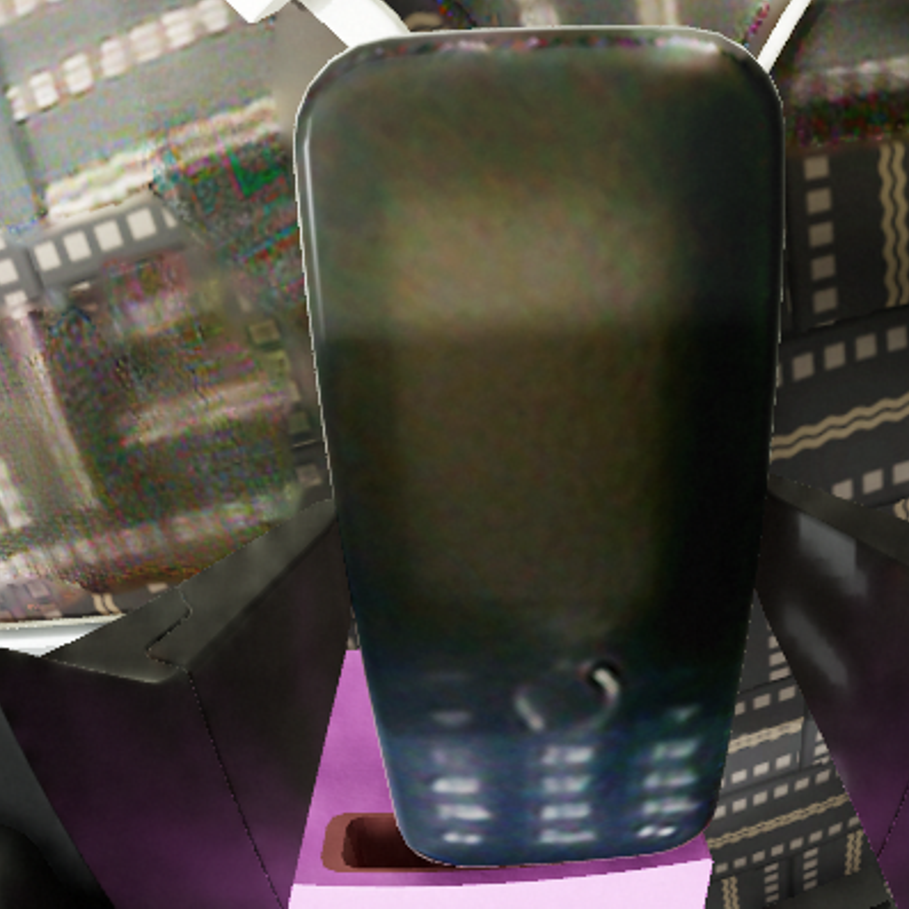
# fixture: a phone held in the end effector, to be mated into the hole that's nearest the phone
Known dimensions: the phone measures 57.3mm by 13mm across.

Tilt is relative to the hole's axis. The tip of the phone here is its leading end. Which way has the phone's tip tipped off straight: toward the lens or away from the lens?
Away from the lens, by 2°.

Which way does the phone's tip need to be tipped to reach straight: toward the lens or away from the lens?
Toward the lens, by 2°.

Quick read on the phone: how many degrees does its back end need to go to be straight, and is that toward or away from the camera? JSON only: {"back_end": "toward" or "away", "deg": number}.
{"back_end": "away", "deg": 2}

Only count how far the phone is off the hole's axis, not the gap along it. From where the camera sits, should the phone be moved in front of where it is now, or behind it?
behind

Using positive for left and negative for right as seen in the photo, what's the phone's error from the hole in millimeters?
-12.4 mm

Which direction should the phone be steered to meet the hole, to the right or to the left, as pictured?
It should be steered to the left.

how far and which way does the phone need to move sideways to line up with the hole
12.4 mm left
